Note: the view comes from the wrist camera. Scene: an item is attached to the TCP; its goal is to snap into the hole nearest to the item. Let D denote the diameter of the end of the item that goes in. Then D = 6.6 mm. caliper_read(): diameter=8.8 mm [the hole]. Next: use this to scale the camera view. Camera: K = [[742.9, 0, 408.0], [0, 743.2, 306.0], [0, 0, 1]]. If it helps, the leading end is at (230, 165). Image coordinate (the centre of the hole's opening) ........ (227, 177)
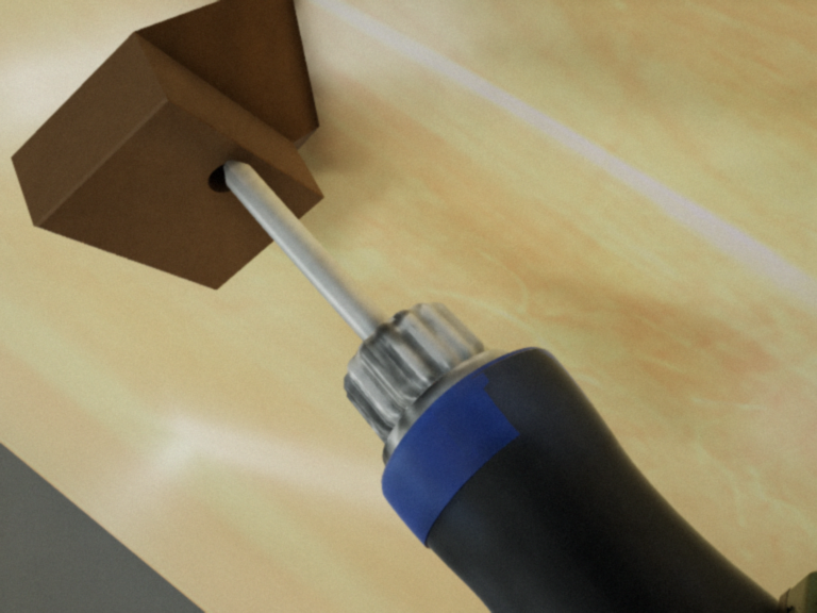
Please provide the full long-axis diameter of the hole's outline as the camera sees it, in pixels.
40
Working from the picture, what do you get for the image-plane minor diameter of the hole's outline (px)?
27
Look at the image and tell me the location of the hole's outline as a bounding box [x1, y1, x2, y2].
[208, 162, 246, 192]
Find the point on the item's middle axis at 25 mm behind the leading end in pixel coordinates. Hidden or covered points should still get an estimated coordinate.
(291, 239)
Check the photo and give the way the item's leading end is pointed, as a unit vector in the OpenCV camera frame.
[-0.60, -0.67, 0.44]
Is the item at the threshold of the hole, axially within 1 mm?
yes
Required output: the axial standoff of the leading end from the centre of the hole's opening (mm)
0.9
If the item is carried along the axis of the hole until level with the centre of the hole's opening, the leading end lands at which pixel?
(228, 162)
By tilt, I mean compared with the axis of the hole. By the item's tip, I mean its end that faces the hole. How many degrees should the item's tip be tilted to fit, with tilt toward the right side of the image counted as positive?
9°
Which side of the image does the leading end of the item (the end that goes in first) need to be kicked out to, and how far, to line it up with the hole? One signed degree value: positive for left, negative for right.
-9°
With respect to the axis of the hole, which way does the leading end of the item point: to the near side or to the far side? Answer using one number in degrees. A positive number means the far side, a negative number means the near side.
2
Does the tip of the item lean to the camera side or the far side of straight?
It leans to the far side, by 2°.
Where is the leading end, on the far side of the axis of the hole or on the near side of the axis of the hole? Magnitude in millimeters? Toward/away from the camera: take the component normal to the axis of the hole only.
4.2 mm to the near side
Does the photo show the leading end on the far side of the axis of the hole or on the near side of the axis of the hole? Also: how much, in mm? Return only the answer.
4.2 mm to the near side
